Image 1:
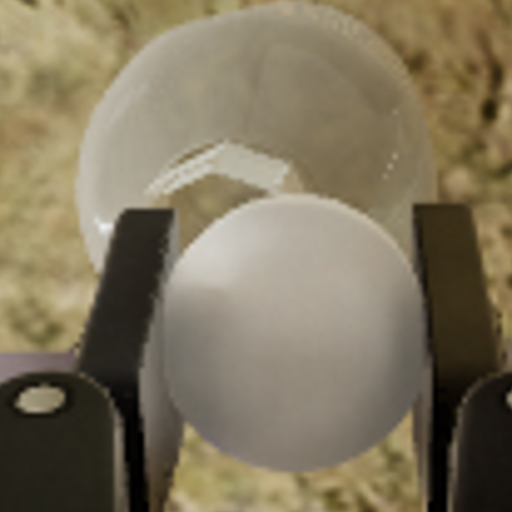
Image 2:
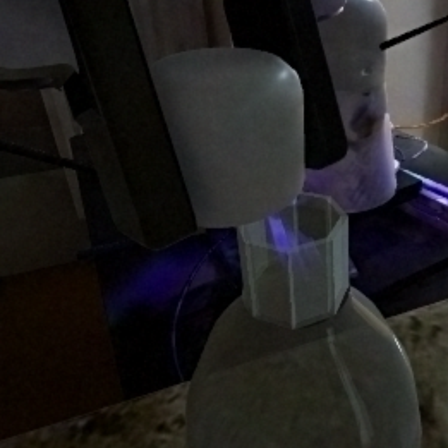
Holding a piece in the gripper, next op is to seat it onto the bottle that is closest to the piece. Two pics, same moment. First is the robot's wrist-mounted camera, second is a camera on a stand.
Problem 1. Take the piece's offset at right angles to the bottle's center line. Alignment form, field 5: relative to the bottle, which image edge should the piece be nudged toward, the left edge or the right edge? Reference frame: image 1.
Left edge
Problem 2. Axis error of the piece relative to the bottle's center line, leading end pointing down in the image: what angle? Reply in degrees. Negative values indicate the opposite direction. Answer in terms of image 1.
7
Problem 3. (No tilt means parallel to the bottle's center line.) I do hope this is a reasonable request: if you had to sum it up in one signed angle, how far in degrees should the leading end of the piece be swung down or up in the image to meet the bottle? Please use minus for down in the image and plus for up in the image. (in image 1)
+7°
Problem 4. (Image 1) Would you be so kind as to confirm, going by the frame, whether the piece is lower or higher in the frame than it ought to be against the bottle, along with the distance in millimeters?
Lower, 5.3 mm
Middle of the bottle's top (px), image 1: (218, 254)
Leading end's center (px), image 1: (296, 318)
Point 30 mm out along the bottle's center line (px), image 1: (185, 312)
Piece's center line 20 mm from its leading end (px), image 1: (291, 342)
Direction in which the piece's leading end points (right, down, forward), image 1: [0.05, 0.04, 1.00]
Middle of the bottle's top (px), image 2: (291, 217)
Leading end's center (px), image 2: (229, 179)
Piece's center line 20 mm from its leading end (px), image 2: (220, 80)
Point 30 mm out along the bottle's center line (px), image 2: (281, 74)
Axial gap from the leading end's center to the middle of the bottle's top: 1.05 cm
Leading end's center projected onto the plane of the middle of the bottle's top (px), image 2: (235, 226)
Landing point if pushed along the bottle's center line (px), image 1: (301, 297)
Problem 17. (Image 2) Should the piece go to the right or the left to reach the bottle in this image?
The right
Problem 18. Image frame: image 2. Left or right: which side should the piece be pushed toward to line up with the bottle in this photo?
right
